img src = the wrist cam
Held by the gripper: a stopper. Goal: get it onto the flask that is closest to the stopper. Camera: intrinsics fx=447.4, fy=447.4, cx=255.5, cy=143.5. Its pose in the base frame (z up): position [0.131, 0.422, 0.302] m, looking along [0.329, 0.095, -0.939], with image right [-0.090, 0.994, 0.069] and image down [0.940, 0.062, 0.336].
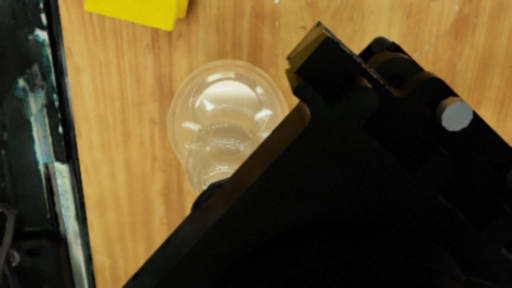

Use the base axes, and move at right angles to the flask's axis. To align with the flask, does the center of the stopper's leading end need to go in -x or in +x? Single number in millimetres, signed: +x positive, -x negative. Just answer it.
0.4

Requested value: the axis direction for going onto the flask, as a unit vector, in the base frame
[0.00, 0.00, -1.00]

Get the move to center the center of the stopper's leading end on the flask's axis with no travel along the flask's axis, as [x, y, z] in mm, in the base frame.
[0.4, 2.9, 0.0]

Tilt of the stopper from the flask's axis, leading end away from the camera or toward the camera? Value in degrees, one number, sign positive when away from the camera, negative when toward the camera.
-7

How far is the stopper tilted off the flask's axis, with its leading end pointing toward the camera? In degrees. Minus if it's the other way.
7

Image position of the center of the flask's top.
[230, 143]

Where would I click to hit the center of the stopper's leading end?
[225, 156]

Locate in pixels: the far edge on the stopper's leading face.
[226, 189]

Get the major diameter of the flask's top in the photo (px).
54 px

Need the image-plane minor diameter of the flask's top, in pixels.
50 px

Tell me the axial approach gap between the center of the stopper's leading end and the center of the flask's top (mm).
20.9 mm

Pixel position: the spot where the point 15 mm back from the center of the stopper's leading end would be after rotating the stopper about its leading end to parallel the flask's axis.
[225, 168]

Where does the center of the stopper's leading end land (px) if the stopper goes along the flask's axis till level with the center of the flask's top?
[225, 142]
